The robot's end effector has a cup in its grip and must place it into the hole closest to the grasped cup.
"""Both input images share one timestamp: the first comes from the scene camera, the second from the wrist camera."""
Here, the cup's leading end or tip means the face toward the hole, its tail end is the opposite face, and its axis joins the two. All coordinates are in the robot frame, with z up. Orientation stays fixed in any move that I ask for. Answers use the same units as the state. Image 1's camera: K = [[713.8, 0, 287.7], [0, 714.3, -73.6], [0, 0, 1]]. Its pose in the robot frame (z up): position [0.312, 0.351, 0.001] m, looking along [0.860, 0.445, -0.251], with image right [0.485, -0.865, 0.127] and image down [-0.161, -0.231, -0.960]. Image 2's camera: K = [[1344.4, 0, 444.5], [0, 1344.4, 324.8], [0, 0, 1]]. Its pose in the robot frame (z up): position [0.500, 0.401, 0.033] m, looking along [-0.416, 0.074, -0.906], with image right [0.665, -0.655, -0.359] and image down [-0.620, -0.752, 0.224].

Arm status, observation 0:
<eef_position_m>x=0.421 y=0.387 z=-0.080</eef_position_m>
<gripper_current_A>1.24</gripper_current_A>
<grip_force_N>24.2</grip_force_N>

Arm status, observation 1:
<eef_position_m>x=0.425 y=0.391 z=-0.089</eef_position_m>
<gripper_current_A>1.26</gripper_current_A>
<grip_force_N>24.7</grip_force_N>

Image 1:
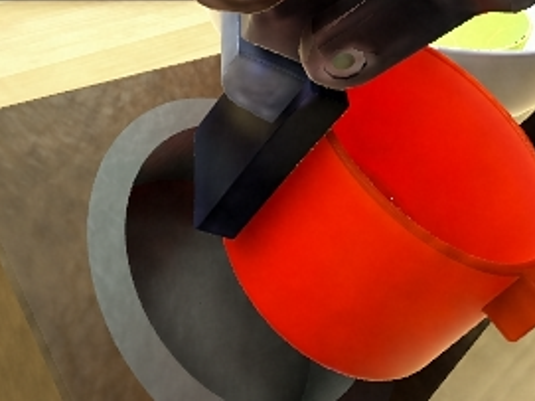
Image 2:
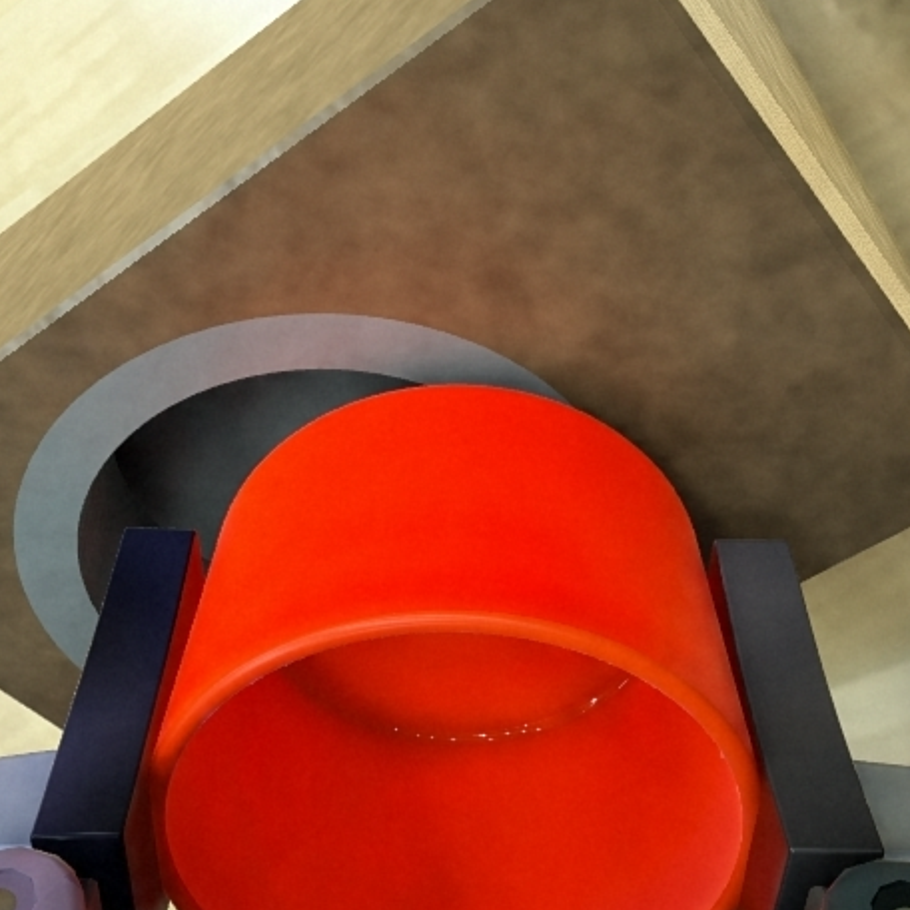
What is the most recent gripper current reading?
1.26 A
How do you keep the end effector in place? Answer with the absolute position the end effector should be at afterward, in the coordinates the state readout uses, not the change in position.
x=0.425 y=0.391 z=-0.089
